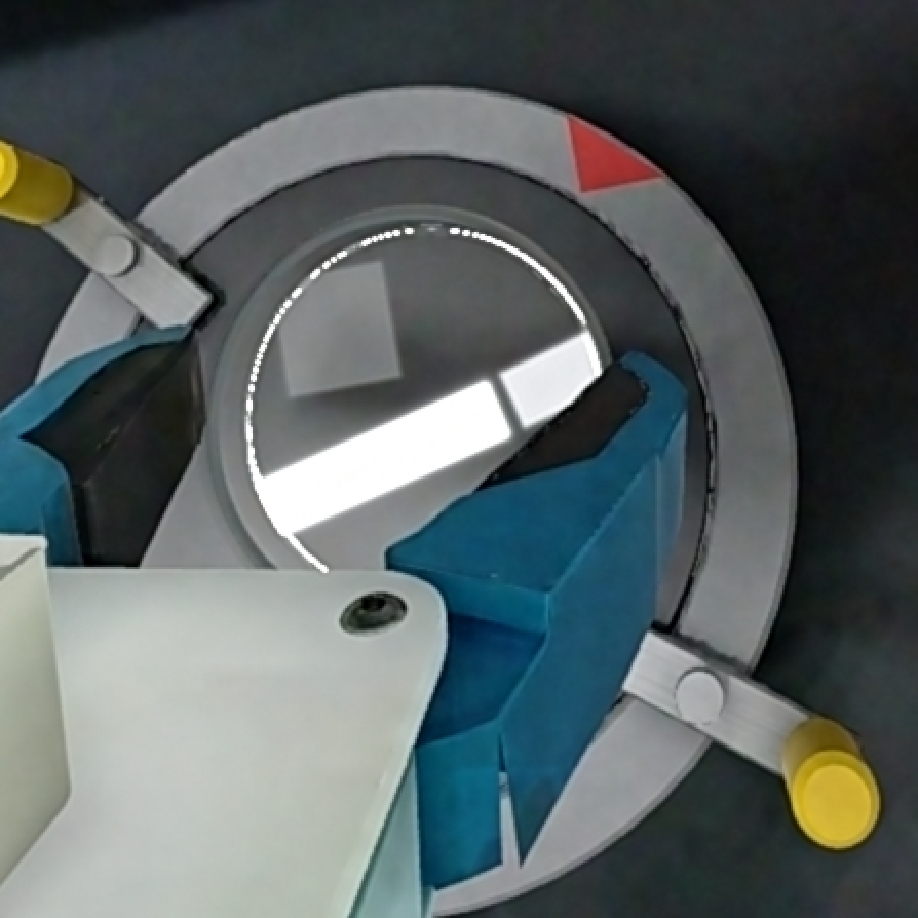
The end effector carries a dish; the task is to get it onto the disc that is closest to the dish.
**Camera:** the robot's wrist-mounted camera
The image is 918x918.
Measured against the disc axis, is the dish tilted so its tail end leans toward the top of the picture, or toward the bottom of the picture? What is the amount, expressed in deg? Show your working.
Leading end at (423, 408)
10 mm back along its center line: (407, 412)
If it were straight, that would be at (409, 408)
The difference has a component of 4.0 px toward the bottom of the picture
At about 4.51 px/mm, that's 4.0 / 4.51 = 0.9 mm
Its tail end leans asin(0.9 / 10) = 5° that way, so its leading end points toward the top of the picture
Answer: 5° down
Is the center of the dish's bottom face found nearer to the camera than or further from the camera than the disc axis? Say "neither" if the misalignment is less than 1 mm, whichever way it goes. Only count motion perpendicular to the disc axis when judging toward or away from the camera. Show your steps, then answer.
Leading end at (423, 408), disc at (394, 456)
Gap along the axis ≈ 27.7 mm
Pushed straight on, it lands at (455, 410)
Its miss has a component of 59.3 px nearer to the camera
Scale that way ≈ 3.64 px/mm
Offset = 59.3 / 3.64 = 16.3 mm
Answer: nearer
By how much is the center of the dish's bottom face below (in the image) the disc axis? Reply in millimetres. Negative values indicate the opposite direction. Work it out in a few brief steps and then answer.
Leading end at (423, 408), disc at (394, 456)
Gap along the axis ≈ 27.7 mm
Pushed straight on, it lands at (455, 410)
Its miss has a component of 43.3 px toward the top of the picture
Scale that way ≈ 3.81 px/mm
Offset = 43.3 / 3.81 = 11.4 mm
Answer: -11.4
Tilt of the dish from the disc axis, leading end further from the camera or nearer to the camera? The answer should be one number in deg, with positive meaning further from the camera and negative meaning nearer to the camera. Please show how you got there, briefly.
If it were straight, the dish would be seen about 18° from end-on
It's seen about 20° from end-on
Its tail end leans 20 - 18 = 2° further from the camera, so its leading end points nearer to the camera
Answer: -2
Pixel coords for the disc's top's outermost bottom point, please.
(382, 816)
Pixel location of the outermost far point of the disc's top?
(88, 466)
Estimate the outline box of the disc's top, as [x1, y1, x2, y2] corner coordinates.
[86, 157, 709, 813]
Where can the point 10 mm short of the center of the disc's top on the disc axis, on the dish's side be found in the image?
(381, 457)
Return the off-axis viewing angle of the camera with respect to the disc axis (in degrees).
19
